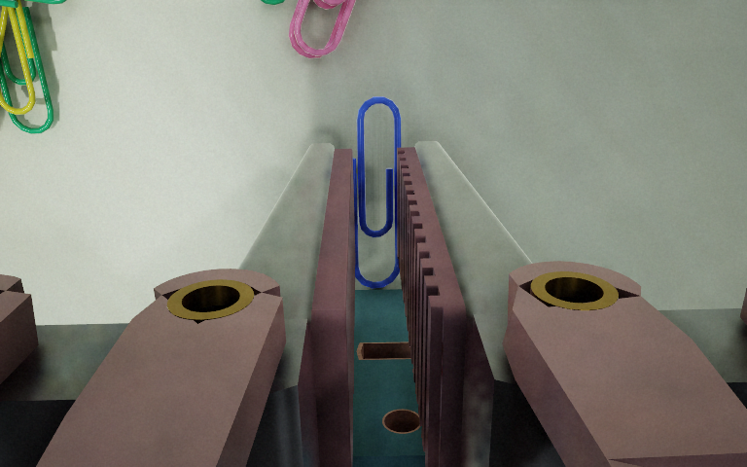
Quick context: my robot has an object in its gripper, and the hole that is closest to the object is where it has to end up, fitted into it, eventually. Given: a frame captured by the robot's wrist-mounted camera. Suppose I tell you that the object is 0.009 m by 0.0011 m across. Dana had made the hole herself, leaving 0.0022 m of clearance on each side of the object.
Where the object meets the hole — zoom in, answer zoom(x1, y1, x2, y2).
zoom(120, 87, 500, 467)
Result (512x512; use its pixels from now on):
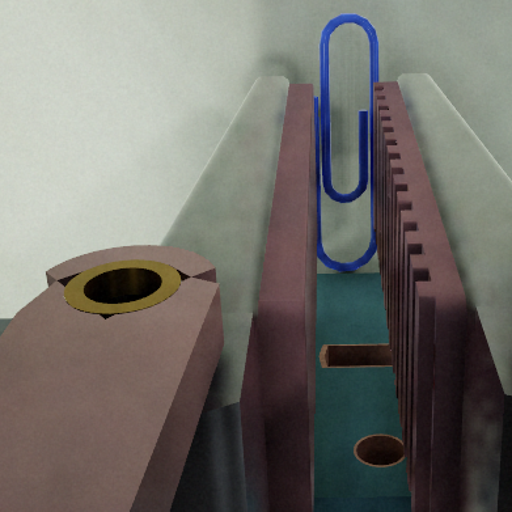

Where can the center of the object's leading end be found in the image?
[347, 271]

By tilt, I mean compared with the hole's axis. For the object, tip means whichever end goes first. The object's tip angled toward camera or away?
toward

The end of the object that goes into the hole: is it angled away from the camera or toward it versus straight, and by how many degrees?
Toward the camera, 3°

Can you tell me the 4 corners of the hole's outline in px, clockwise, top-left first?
[324, 345], [422, 344], [425, 364], [323, 366]

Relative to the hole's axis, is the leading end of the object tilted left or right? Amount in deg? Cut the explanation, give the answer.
0°

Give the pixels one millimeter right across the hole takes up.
7.4

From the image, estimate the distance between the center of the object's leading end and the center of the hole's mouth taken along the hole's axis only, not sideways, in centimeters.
1.1

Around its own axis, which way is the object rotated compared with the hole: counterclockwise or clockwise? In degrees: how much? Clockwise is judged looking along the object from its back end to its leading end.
12° counterclockwise

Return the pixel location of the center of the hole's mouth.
[374, 355]

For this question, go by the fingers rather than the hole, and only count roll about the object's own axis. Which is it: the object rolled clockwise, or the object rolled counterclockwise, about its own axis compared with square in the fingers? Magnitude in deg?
11° counterclockwise

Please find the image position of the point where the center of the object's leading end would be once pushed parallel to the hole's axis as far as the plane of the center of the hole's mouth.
[348, 345]

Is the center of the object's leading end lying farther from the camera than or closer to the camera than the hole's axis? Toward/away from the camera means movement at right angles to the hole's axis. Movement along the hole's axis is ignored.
Farther

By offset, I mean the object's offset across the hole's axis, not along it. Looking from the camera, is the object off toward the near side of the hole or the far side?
Far side

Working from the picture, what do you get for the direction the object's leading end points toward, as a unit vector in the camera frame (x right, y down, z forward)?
[0.02, 0.96, 0.28]
